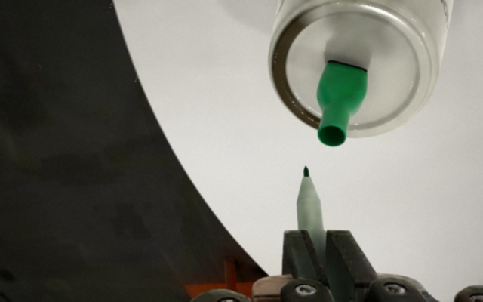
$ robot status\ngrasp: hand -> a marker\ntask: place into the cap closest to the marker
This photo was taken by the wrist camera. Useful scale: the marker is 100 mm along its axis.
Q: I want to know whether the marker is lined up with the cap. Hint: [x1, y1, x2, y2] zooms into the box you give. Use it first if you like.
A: [220, 70, 380, 230]
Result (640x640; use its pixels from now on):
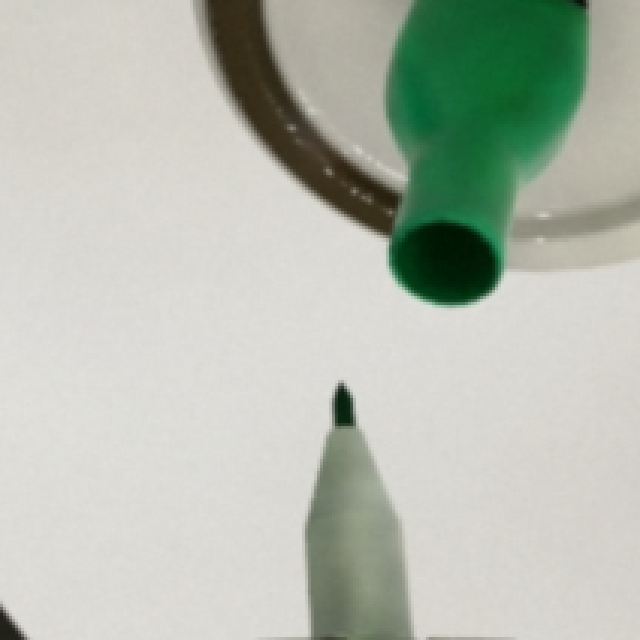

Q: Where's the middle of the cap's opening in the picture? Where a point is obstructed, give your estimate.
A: (445, 263)

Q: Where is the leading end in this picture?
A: (340, 379)

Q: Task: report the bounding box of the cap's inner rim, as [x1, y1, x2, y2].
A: [395, 222, 495, 302]

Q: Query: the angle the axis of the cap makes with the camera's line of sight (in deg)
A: 37

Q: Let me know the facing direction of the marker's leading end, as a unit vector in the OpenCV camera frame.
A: [-0.02, -0.89, 0.45]

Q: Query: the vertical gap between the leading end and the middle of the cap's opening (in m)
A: 0.0181

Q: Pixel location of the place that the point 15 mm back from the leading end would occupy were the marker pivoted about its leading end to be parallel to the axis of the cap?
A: (310, 494)

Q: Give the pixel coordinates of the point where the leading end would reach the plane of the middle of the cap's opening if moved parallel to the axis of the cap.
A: (372, 257)

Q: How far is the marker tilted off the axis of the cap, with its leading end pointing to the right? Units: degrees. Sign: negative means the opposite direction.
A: -17

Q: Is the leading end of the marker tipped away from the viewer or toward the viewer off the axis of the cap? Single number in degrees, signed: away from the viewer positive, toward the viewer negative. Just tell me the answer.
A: -24

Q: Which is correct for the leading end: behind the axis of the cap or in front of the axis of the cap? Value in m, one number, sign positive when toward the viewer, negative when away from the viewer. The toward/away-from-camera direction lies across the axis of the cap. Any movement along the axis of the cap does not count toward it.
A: -0.0013
